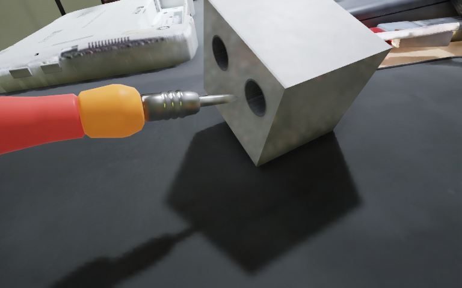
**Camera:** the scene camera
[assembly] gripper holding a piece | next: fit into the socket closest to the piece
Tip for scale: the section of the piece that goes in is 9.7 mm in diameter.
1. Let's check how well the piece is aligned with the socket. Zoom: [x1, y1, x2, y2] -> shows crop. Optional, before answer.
[140, 0, 330, 190]
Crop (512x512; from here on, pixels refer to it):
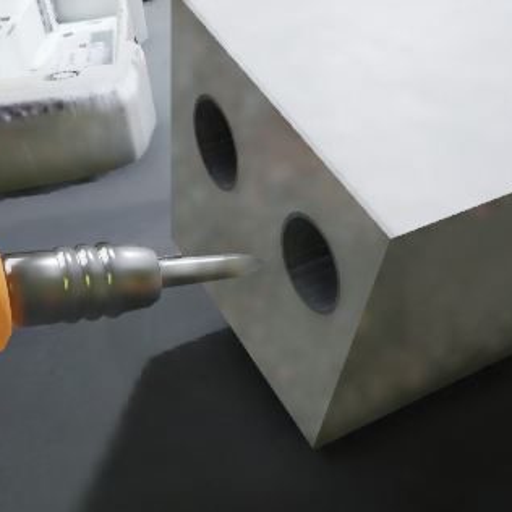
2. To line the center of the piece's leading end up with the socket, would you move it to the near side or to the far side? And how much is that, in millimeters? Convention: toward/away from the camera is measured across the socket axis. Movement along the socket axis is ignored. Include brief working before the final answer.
Leading end at (261, 262), socket at (309, 264)
Gap along the axis ≈ 5.8 mm
Pushed straight in, it lands at (296, 249)
Its miss has a component of 6.9 px to the far side
Scale that way ≈ 3.28 px/mm
Offset = 6.9 / 3.28 = 2.1 mm
So: Near side, 2.1 mm
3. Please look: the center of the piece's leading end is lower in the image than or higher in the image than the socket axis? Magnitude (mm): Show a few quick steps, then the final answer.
Leading end at (261, 262), socket at (309, 264)
Gap along the axis ≈ 5.8 mm
Pushed straight in, it lands at (296, 249)
Its miss has a component of 18.3 px toward the top of the picture
Scale that way ≈ 7.1 px/mm
Offset = 18.3 / 7.1 = 2.6 mm
So: Higher, 2.6 mm
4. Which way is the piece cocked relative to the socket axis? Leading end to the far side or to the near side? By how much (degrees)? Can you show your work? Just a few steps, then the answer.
If it were straight, the piece would be seen about 66° from end-on
It's seen about 64° from end-on
Its tail end leans 66 - 64 = 2° to the near side, so its leading end points to the far side
So: Far side, 2 degrees
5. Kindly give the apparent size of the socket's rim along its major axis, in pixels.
98 px
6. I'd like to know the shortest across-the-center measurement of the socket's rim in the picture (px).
46 px
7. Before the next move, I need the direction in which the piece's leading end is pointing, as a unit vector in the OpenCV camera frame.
[0.90, -0.17, 0.39]
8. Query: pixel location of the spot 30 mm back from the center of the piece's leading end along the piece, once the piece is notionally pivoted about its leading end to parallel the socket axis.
(58, 337)
